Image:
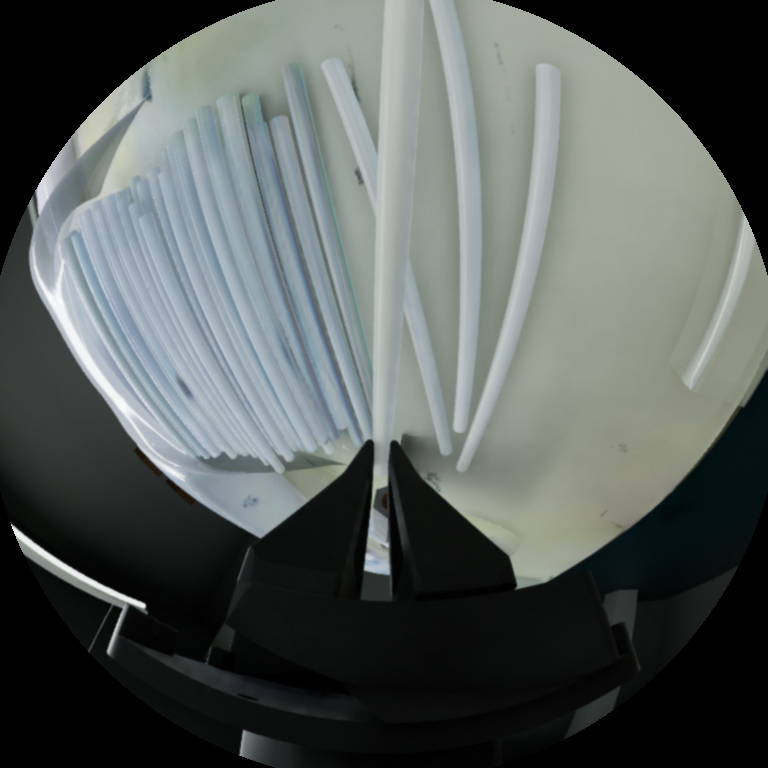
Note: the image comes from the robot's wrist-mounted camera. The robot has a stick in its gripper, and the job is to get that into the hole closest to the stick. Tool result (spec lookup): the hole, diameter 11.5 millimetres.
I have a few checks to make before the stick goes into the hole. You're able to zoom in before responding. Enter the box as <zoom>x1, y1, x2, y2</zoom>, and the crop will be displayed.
<zoom>330, 430, 430, 530</zoom>
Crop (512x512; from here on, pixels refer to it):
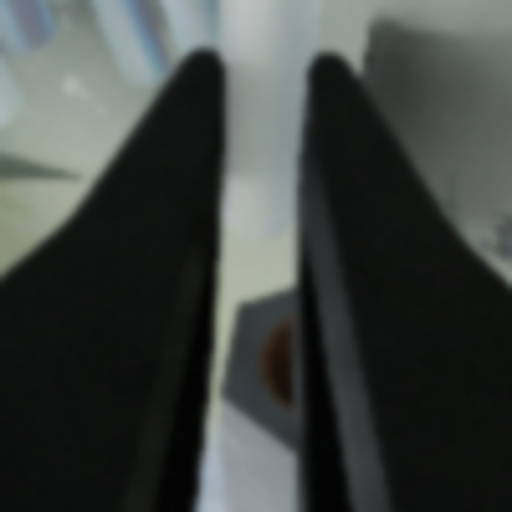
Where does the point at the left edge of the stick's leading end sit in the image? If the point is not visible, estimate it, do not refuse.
(217, 202)
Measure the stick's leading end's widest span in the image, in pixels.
81 px
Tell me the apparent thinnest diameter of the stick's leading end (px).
70 px
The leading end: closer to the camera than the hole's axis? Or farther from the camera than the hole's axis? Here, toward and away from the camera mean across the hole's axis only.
farther
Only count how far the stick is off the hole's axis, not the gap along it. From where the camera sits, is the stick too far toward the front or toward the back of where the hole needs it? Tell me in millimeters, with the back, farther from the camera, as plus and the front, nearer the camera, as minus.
+6 mm
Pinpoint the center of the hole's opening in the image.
(317, 363)
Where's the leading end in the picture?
(258, 205)
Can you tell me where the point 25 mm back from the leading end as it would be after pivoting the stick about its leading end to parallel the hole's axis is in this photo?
(260, 61)
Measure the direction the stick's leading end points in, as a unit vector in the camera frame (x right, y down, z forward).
[-0.04, 0.71, 0.70]
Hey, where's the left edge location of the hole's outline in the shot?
(264, 360)
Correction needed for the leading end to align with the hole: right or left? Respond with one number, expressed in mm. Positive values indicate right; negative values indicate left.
7
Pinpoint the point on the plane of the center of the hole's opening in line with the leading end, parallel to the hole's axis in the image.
(256, 314)
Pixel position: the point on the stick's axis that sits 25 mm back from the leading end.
(265, 62)
